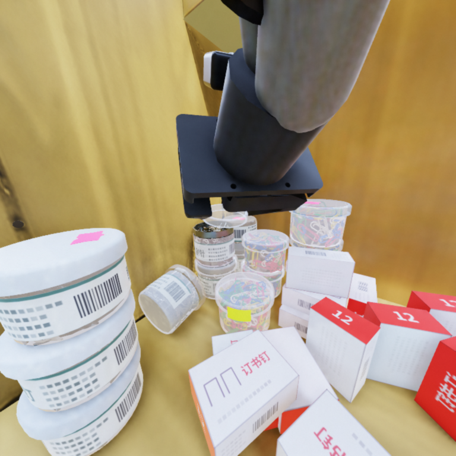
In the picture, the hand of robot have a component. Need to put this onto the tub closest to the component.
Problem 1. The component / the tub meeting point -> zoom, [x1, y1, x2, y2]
[190, 170, 300, 280]
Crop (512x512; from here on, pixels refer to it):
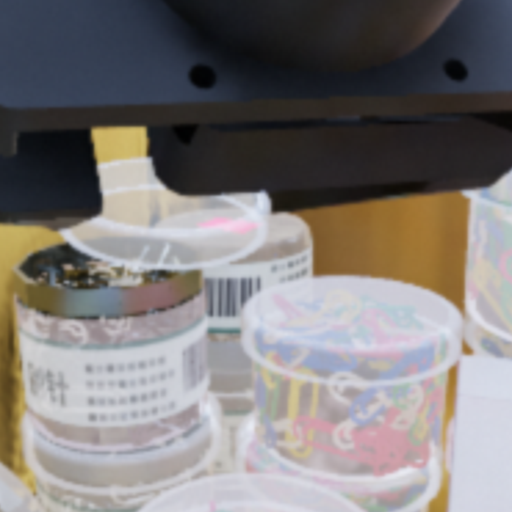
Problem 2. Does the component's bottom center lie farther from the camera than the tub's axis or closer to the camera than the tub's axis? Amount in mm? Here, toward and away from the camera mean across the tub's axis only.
Unclear from this view: somewhere between 1.0 mm closer and 10.0 mm farther. A closer look or another angle would help.
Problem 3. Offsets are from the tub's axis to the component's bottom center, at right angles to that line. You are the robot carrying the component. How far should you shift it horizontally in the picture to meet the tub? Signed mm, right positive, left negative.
-14.8 mm
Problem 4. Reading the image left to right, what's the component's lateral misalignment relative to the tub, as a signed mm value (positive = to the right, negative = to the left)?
+14.8 mm
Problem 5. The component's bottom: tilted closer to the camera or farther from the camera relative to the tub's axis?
farther
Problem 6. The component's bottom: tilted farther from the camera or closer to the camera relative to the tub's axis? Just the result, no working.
farther
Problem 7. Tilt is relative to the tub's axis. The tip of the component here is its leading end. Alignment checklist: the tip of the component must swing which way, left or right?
right
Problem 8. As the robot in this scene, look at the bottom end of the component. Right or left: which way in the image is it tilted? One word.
left
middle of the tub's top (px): x=108, y=260
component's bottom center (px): x=163, y=222
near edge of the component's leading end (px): x=168, y=270
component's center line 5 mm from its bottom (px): x=164, y=205
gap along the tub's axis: 7.7 mm
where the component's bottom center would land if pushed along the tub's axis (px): x=164, y=250
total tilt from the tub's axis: 10 deg
